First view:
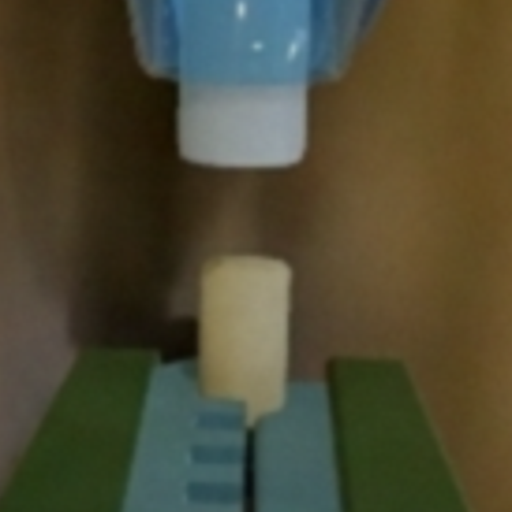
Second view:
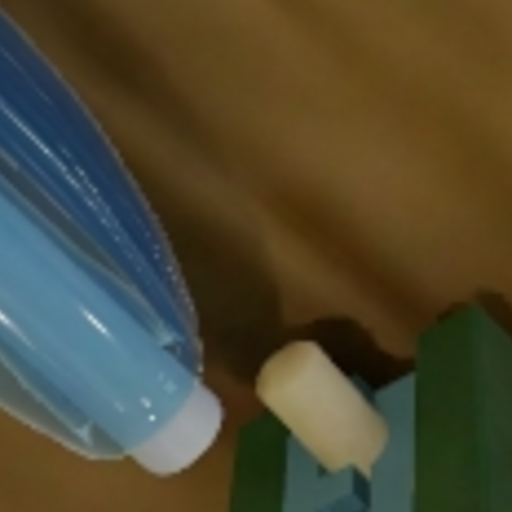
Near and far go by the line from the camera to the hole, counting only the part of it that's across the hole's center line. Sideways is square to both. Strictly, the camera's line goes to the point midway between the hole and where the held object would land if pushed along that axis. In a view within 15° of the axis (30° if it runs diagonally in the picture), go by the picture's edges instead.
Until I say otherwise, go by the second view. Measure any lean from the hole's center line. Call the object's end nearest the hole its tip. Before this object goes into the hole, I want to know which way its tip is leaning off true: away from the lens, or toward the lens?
Away from the lens
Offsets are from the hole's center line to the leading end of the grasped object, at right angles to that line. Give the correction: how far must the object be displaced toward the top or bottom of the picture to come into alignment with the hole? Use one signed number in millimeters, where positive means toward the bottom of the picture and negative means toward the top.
+5.3 mm
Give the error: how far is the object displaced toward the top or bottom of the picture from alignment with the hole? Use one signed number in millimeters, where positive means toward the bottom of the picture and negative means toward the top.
-5.3 mm
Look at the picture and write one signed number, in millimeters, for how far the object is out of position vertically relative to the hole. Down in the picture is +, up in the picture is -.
-5.3 mm
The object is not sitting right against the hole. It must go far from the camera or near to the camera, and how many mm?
Near to the camera, by 7.9 mm.
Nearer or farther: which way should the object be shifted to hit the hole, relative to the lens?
Nearer
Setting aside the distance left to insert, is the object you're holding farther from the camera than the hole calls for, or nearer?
Farther
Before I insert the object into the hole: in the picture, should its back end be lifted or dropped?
Lifted
